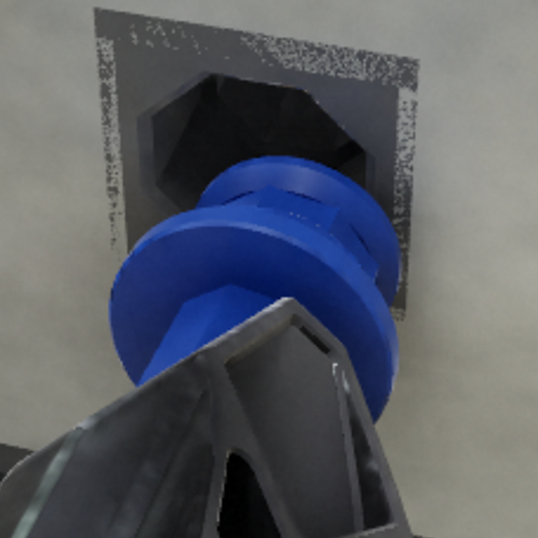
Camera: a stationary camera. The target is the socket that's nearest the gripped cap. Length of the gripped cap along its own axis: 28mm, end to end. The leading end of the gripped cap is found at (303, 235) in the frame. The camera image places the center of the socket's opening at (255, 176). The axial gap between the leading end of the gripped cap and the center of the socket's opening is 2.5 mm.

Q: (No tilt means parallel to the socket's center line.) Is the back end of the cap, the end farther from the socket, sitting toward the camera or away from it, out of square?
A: Toward the camera
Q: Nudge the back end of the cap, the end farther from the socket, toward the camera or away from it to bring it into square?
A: Away from it
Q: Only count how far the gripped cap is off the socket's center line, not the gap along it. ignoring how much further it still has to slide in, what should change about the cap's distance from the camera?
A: make it closer
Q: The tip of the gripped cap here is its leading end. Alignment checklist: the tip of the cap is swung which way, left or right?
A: right
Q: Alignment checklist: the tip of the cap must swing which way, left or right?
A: left
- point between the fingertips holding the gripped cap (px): (235, 388)
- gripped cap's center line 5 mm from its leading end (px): (286, 269)
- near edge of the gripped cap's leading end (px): (336, 159)
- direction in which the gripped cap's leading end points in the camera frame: [0.30, -0.47, 0.83]
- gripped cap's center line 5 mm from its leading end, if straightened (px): (287, 274)
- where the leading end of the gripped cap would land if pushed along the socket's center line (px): (310, 216)
